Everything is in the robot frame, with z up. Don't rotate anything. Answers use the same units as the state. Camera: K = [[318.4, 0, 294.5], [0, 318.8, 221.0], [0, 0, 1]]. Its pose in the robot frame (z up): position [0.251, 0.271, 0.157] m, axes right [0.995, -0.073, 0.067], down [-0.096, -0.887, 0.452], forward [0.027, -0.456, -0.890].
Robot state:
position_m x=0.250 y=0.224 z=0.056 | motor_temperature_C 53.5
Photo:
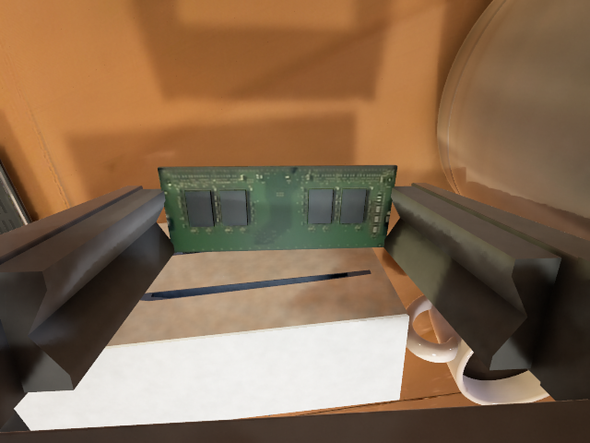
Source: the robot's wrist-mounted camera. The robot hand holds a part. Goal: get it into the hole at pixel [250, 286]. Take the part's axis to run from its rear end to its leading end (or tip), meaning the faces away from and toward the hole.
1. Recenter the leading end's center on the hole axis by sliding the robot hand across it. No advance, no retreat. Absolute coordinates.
x=0.237 y=0.224 z=0.052
